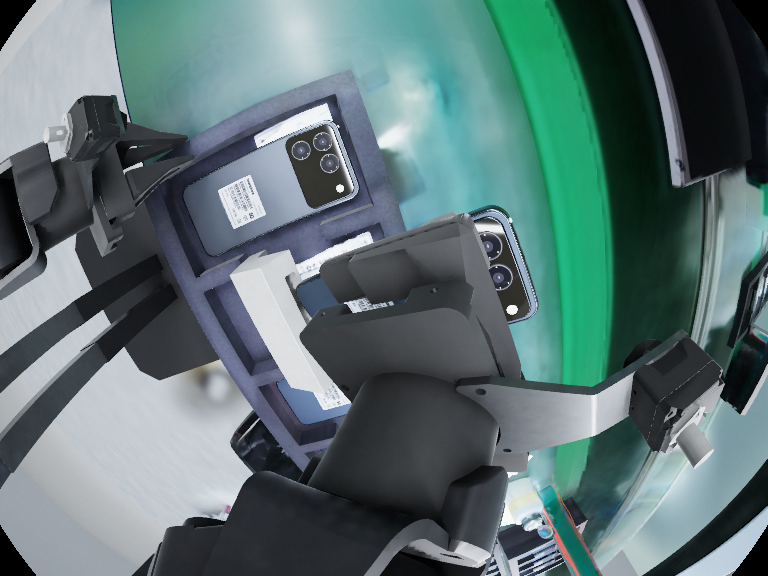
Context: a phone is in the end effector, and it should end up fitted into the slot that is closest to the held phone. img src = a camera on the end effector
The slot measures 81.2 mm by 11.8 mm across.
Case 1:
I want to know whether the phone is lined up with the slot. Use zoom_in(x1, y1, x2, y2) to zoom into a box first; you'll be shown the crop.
zoom_in(260, 120, 600, 460)
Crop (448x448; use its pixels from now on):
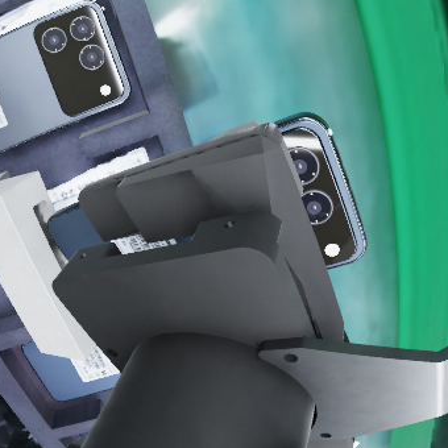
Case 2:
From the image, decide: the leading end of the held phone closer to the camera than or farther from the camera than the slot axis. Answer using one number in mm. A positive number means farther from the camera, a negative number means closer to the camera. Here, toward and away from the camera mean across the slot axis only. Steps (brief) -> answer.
Leading end at [79, 270], slot at [66, 262]
Gap along the axis ≈ 4.8 mm
Pushed straight in, it lands at [74, 270]
Its miss has a component of 7.7 px farther from the camera
Scale that way ≈ 1.16 px/mm
Offset = 7.7 / 1.16 = 6.6 mm
Final answer: 6.6
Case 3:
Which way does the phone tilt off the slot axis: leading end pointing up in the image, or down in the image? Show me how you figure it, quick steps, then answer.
Leading end at [79, 270]
50 mm back along its center line: [144, 250]
If it were straight, that would be at [147, 269]
The difference has a component of 18.4 px up in the image
At about 1.87 px/mm, that's 18.4 / 1.87 = 9.8 mm
Its tail end leans asin(9.8 / 50) = 11° that way, so its leading end points down in the image
Final answer: down
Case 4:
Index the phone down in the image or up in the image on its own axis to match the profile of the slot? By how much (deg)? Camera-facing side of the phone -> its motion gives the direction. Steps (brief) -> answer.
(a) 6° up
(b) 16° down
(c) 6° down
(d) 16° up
Across its leading end, its midline runs from [48, 228] to [108, 307]
Matched to the slot, that would run from [51, 225] to [106, 311]
So it's rolled about 6° down in the image
Final answer: a
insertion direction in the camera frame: [-0.85, 0.08, 0.53]
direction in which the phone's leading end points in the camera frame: [-0.82, 0.28, 0.50]
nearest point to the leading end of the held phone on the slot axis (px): [71, 262]
